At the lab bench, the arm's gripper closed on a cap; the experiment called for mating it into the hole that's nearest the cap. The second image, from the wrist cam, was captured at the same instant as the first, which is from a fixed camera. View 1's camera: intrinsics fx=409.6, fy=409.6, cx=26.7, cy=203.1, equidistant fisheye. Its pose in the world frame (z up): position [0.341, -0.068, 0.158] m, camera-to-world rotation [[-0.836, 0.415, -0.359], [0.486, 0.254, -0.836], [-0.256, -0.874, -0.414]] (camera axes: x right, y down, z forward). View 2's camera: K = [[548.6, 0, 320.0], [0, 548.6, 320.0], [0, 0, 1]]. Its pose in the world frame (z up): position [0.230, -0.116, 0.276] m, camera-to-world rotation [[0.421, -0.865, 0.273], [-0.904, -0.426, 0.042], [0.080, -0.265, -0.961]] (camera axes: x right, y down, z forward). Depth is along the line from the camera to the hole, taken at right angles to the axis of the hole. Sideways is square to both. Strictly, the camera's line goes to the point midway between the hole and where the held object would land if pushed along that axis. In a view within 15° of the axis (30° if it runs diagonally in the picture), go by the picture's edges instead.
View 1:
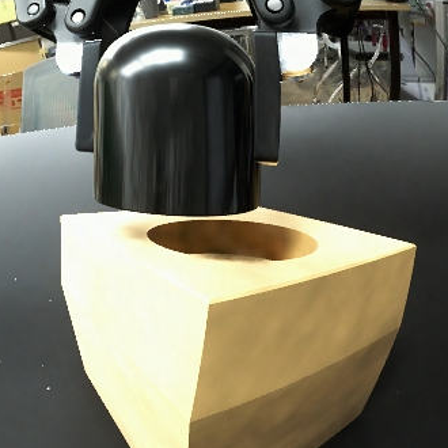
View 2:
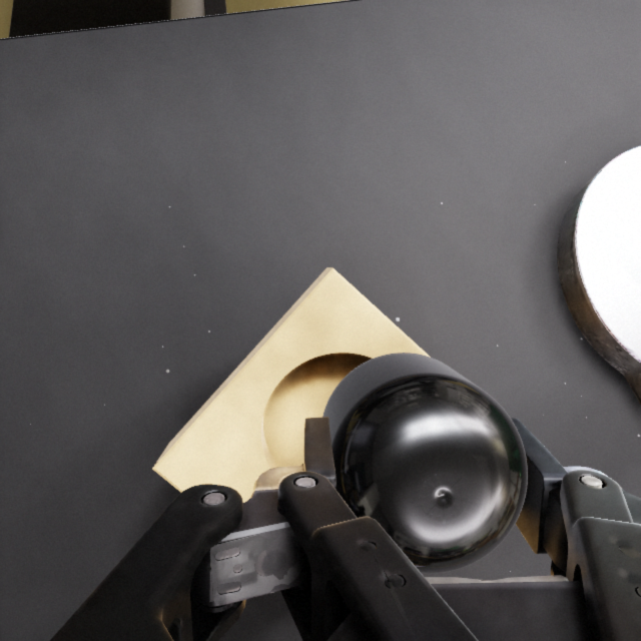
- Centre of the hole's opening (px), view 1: (233, 236)
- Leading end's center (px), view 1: (176, 198)
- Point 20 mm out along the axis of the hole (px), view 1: (236, 171)
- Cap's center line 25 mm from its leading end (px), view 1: (177, 117)
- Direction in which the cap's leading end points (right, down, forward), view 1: [0.02, 0.98, 0.19]
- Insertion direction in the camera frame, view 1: [0.02, 0.99, 0.15]
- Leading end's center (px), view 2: (402, 433)
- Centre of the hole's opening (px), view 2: (341, 432)
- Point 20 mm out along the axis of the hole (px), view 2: (348, 451)
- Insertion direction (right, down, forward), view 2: [-0.06, -0.10, 0.99]
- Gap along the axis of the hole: 10.9 mm
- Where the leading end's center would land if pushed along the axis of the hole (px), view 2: (395, 423)
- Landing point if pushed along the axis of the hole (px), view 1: (174, 232)

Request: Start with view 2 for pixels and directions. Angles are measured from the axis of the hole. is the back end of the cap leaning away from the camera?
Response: no

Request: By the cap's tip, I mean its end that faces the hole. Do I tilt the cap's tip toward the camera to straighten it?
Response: Yes.

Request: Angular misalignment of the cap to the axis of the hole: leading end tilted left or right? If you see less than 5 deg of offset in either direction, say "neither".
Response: neither
